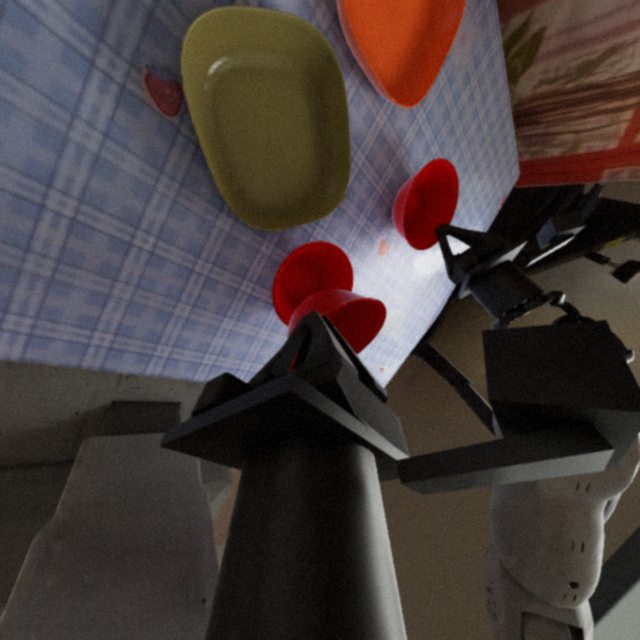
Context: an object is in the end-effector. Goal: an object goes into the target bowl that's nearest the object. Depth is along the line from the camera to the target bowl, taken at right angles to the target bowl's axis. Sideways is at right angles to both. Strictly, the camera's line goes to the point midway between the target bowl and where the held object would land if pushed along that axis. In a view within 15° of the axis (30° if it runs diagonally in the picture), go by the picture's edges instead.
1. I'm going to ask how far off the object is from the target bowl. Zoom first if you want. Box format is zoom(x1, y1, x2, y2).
zoom(190, 220, 380, 410)
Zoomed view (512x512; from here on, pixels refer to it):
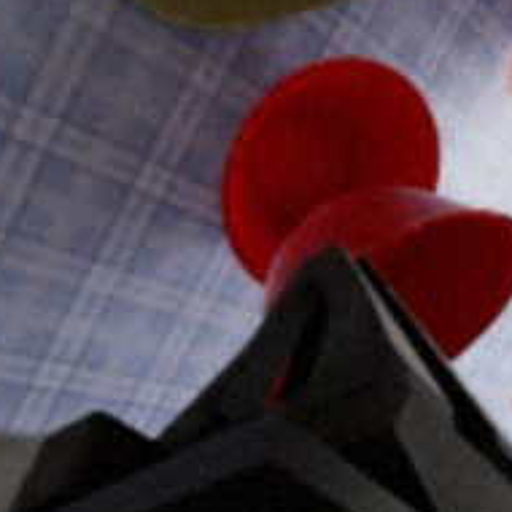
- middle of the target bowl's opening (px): (341, 189)
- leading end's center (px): (341, 242)
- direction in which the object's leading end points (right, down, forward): [-0.47, -0.69, 0.55]
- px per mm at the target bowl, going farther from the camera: 1.8
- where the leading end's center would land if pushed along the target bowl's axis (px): (310, 219)

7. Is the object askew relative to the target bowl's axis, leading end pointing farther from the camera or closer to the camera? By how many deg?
closer, 12.6°

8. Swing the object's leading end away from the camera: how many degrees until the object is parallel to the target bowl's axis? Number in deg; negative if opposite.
12.6

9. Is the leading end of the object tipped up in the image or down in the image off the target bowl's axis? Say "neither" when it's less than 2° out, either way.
up

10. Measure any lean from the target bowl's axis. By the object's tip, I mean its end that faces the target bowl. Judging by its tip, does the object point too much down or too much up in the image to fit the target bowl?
up

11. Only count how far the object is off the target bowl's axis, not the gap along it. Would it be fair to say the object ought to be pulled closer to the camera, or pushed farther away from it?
pushed

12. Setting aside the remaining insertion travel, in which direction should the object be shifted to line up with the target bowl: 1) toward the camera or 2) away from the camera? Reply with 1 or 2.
2
